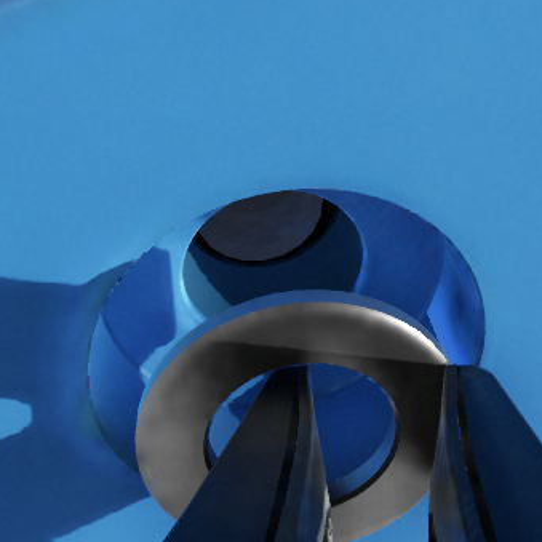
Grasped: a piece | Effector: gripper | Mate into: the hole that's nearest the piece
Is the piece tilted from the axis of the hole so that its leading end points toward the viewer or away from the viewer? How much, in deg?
1 deg away
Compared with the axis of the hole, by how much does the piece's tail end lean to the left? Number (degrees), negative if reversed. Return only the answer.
+3
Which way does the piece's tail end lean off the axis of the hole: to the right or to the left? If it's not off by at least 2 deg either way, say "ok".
left
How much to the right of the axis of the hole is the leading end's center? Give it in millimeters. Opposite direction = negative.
0
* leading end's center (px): (300, 418)
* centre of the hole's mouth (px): (293, 360)
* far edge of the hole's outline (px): (320, 500)
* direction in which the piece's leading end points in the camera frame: [-0.15, -0.39, 0.91]
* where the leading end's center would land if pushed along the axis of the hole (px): (289, 358)
